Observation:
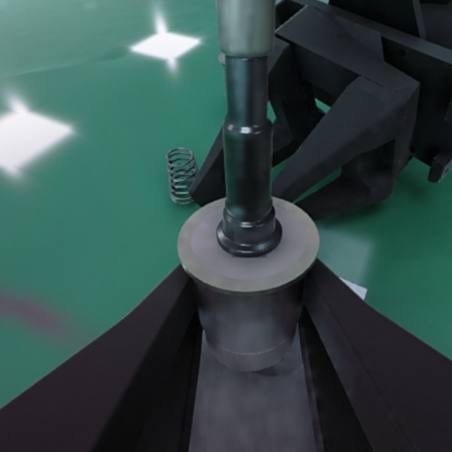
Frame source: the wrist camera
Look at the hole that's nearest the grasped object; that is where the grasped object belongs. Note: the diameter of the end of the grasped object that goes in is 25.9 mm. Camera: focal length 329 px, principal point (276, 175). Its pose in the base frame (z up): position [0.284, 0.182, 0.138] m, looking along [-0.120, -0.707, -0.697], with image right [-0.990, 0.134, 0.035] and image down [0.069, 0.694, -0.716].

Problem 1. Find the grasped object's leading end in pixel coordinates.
(250, 325)

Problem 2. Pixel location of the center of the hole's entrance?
(272, 322)

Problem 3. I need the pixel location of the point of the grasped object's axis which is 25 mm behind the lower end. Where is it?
(249, 259)

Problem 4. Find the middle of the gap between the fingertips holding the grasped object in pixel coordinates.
(250, 267)

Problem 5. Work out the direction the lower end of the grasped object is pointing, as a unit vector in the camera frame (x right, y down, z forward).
[-0.03, 0.85, 0.52]

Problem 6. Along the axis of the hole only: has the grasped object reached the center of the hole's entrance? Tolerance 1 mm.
no

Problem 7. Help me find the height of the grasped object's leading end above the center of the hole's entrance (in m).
0.012

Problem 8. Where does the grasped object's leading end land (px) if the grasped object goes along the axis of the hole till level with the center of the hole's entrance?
(251, 341)

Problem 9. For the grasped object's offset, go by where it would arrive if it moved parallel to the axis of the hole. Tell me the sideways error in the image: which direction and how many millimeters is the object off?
Left, 6 mm

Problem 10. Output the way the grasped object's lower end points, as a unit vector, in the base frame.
[0.03, 0.22, -0.98]

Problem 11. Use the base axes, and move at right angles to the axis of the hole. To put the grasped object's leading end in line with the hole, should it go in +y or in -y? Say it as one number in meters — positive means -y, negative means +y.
0.005

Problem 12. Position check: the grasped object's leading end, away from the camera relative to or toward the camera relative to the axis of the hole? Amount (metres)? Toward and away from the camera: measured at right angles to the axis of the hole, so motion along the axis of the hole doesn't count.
0.006 m toward

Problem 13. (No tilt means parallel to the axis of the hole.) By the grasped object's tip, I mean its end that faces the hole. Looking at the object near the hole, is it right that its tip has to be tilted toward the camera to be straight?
No

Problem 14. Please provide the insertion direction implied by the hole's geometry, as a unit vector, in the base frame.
[0.00, 0.00, -1.00]

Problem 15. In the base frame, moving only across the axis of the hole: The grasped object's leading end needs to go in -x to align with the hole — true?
yes

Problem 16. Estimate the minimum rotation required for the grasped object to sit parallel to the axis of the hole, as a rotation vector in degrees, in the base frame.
[-13, 1, 0]
